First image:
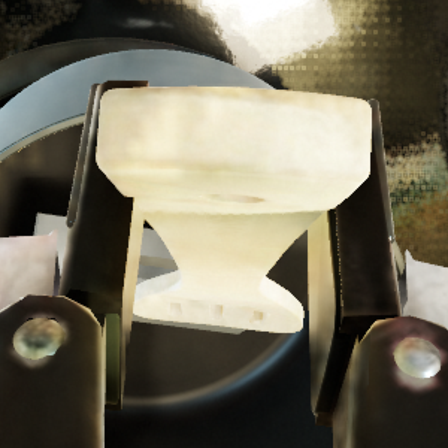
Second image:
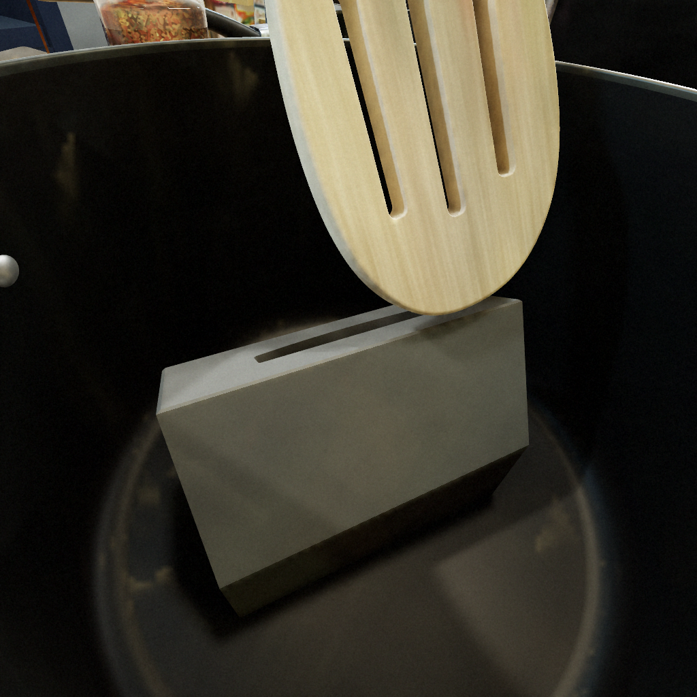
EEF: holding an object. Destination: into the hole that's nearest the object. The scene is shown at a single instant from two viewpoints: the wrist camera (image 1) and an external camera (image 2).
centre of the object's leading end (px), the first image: (214, 318)
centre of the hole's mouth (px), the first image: (161, 269)
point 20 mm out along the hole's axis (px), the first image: (167, 260)
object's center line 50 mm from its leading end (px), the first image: (216, 308)
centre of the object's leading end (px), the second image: (467, 303)
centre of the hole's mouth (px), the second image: (359, 328)
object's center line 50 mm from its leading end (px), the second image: (424, 55)
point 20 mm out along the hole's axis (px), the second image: (345, 249)
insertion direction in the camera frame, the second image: [0.18, 0.94, 0.30]
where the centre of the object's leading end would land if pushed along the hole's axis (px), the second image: (468, 316)
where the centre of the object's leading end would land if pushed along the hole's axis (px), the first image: (213, 319)

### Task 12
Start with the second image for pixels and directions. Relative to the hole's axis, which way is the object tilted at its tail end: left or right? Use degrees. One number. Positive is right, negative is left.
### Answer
-5

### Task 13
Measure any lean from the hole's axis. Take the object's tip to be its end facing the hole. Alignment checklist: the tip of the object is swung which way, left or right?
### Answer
right

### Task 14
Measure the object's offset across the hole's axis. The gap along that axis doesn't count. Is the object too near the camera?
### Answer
Yes

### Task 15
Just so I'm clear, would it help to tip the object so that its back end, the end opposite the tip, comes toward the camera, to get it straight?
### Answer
No

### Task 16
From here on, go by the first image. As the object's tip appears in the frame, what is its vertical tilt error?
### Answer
Tip tilted up

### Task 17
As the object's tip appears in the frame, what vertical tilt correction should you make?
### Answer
Tip tilted down
